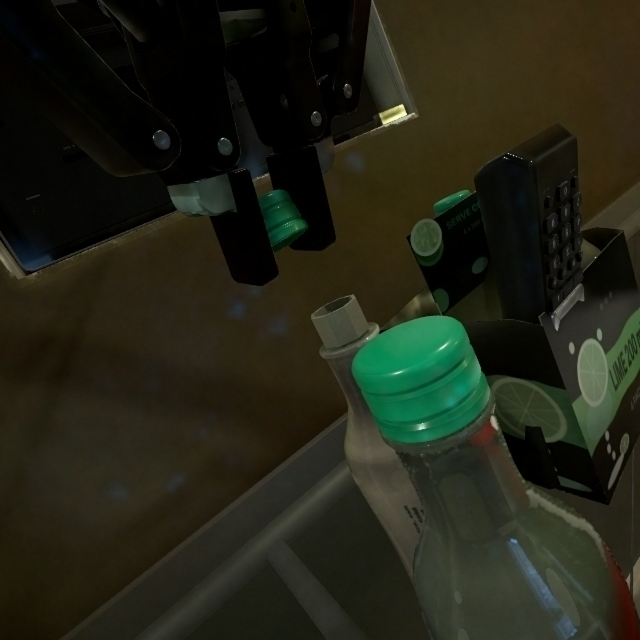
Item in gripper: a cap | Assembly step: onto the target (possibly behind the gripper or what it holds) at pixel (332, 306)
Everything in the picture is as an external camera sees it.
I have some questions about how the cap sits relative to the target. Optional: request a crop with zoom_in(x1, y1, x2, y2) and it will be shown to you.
zoom_in(220, 200, 400, 380)
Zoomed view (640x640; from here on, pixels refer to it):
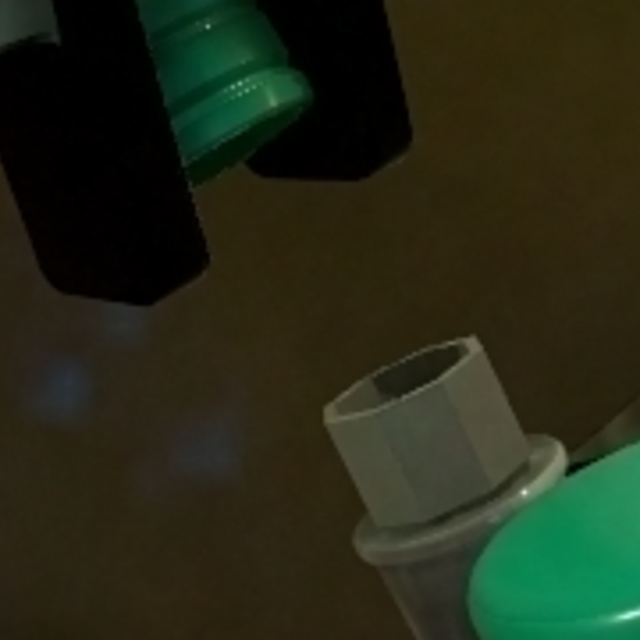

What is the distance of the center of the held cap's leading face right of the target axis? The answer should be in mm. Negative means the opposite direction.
-7.8

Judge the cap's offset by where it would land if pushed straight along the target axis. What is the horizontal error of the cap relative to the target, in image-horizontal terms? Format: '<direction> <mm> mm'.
left 7.8 mm

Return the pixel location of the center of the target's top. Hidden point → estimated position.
(401, 378)

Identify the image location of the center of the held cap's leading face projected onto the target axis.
(279, 130)

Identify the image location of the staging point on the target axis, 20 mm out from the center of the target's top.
(321, 215)

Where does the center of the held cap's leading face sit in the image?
(214, 163)

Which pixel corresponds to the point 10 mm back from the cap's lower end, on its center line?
(163, 80)

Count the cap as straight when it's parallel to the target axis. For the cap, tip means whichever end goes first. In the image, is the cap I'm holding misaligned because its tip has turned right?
Yes

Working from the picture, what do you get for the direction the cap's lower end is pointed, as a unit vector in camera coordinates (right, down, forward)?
[0.52, 0.85, 0.09]

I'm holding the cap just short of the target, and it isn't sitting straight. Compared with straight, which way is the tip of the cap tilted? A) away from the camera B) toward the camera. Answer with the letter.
B

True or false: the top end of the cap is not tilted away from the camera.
False

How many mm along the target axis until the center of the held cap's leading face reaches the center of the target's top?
30.1 mm

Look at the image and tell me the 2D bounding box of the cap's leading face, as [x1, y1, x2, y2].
[110, 97, 317, 226]

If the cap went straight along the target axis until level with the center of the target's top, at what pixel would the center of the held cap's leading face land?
(339, 412)

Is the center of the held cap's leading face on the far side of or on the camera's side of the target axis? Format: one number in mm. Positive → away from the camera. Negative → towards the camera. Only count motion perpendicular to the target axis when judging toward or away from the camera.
-1.7
